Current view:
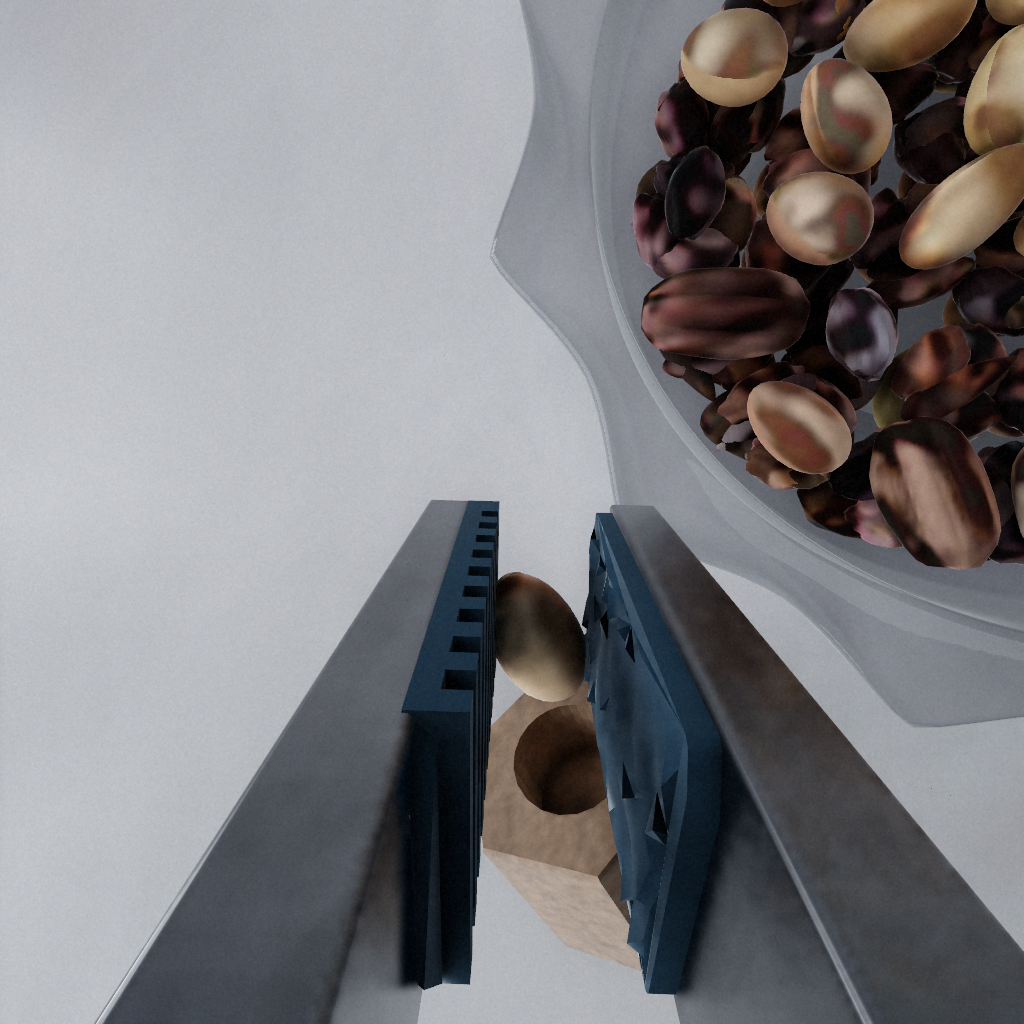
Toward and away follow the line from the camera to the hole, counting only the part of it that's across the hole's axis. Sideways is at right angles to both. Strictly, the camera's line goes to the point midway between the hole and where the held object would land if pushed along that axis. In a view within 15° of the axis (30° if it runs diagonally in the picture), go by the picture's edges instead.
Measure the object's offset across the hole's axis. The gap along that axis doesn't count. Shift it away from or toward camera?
Toward
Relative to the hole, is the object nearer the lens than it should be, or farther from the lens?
Farther
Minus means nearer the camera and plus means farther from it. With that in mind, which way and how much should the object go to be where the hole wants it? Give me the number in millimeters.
-1.9 mm
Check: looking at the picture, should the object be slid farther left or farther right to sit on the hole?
Farther left
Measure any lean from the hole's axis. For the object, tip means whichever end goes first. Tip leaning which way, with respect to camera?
Toward the camera.
